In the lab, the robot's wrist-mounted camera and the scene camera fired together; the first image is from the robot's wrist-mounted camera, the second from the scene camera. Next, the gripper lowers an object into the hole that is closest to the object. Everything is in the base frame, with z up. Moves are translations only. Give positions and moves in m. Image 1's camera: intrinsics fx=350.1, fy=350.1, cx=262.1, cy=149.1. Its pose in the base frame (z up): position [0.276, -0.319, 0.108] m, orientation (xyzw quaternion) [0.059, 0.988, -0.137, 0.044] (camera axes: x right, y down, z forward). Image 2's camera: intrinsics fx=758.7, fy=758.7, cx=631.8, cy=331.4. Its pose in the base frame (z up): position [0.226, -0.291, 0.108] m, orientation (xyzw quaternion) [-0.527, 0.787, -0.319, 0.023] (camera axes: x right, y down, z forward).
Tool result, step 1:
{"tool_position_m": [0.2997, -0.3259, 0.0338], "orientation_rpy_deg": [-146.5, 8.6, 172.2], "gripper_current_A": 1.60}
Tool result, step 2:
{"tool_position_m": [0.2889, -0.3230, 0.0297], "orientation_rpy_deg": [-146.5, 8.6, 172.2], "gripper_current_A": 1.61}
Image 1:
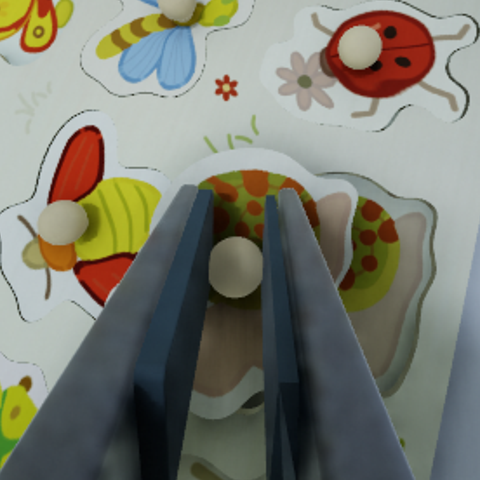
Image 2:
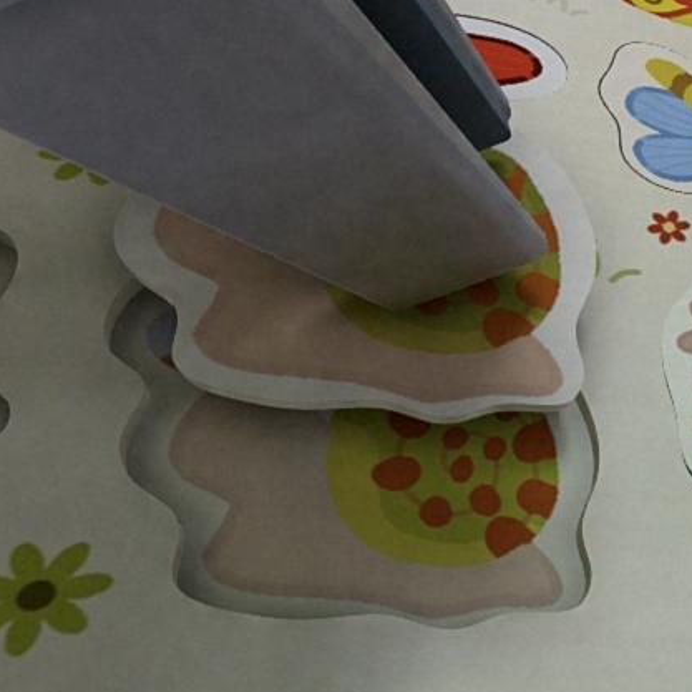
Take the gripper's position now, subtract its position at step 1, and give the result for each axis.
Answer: [-0.0108, 0.0029, -0.0041]
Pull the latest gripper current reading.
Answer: 1.61 A
